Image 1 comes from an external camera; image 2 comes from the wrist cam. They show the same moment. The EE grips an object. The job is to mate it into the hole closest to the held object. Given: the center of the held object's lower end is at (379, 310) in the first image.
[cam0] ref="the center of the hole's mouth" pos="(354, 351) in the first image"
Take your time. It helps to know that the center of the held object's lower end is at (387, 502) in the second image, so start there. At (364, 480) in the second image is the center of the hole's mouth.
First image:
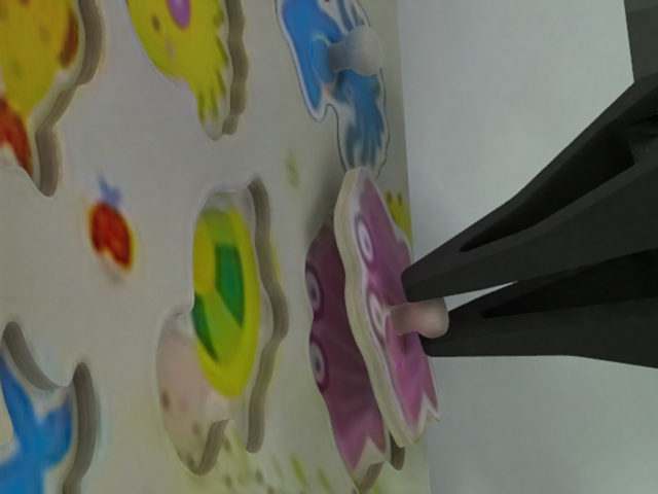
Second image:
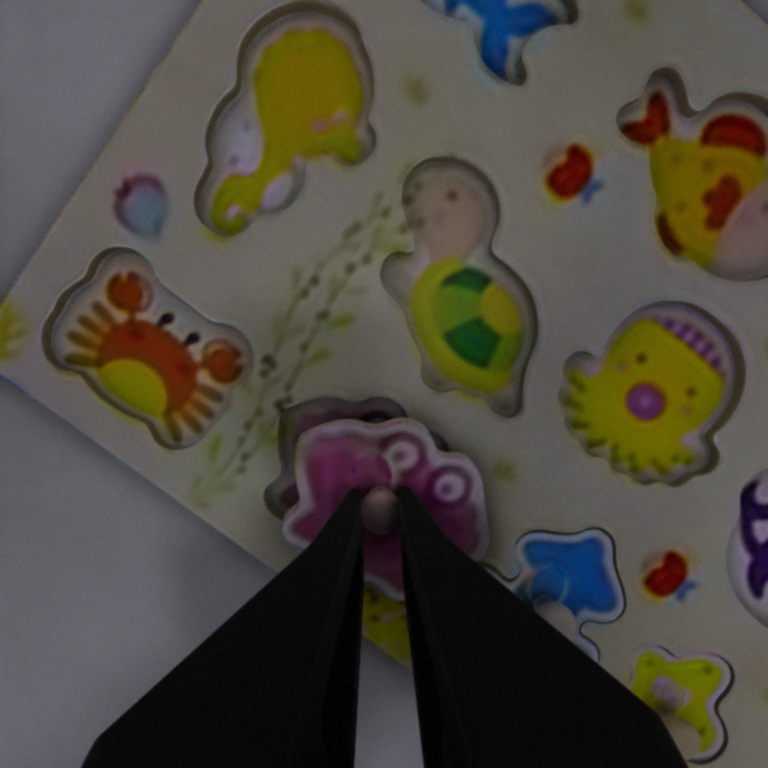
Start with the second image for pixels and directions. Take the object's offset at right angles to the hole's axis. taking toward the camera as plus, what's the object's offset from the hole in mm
-4.3 mm
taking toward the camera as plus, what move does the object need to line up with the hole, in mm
+4.3 mm
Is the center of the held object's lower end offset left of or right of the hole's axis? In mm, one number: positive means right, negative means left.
7.1
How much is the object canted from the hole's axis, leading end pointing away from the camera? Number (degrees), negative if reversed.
-5
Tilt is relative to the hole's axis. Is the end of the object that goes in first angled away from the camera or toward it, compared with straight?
toward
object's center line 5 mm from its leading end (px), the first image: (400, 304)
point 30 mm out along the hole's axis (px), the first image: (477, 326)
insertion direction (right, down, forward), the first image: [-0.91, 0.20, 0.35]
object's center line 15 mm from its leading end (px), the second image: (389, 529)
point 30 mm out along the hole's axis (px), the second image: (361, 522)
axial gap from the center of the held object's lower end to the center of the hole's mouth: 7.4 mm
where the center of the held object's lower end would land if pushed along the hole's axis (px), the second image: (386, 492)
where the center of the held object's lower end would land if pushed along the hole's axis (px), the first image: (349, 316)
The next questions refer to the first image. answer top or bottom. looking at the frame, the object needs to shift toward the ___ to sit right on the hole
bottom
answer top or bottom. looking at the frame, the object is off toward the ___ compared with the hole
top
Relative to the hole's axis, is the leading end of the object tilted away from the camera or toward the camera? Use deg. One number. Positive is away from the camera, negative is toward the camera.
-5
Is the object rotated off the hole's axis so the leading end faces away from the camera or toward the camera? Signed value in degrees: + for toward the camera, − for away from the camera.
5
